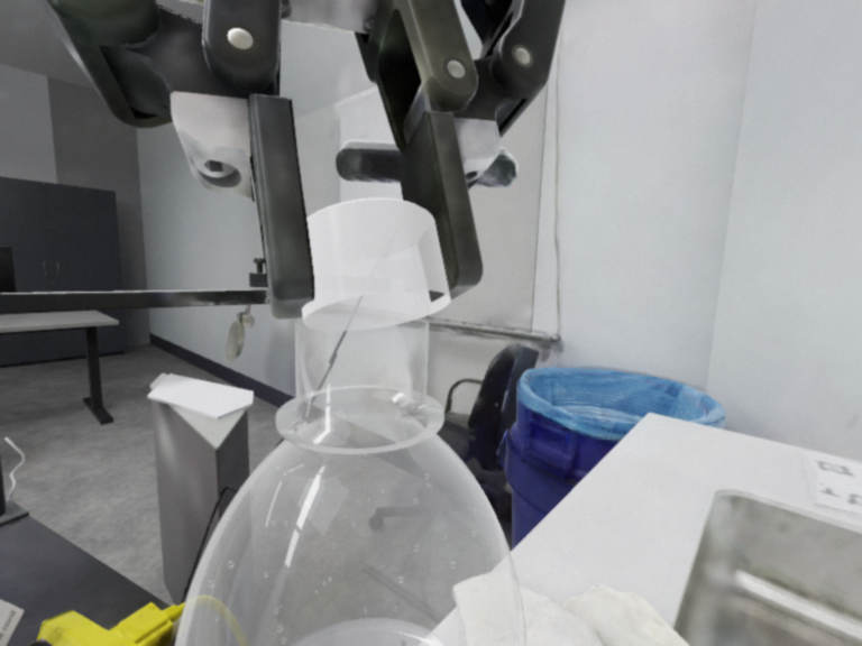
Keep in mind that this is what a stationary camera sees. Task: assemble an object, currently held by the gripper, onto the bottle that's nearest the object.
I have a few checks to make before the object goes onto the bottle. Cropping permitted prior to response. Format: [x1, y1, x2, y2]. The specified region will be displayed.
[200, 190, 550, 540]
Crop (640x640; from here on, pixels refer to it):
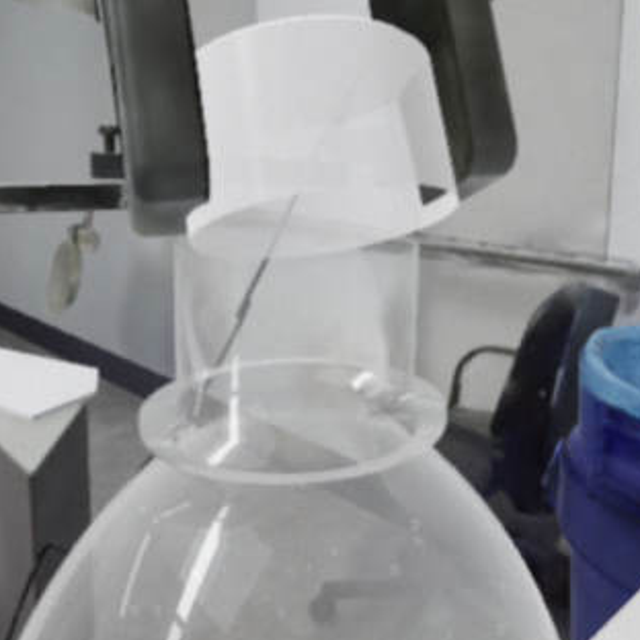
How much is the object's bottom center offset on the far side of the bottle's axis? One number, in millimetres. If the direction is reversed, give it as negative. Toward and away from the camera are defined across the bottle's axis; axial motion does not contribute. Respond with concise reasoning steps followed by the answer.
Bottom at (327, 226), bottle at (298, 397)
Gap along the axis ≈ 18.8 mm
Pushed straight on, it lands at (325, 388)
Its miss has a component of 7.7 px away from the camera
Scale that way ≈ 3.04 px/mm
Offset = 7.7 / 3.04 = 2.5 mm
=> 2.5
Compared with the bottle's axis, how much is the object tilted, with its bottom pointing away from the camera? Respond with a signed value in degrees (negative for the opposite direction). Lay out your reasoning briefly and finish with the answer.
If it were straight, the object would be seen about 83° from end-on
It's seen about 103° from end-on
Its back end leans 103 - 83 = 20° away from the camera, so its bottom points towards the camera
=> -20
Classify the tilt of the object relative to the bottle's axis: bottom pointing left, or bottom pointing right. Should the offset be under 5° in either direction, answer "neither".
right
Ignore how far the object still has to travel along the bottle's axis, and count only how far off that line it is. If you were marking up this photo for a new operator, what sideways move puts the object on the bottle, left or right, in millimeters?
Left, 3.1 mm
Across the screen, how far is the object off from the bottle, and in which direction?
3.1 mm to the right
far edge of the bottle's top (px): (301, 353)
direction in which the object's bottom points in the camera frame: [0.18, 0.97, -0.18]
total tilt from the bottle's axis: 22°
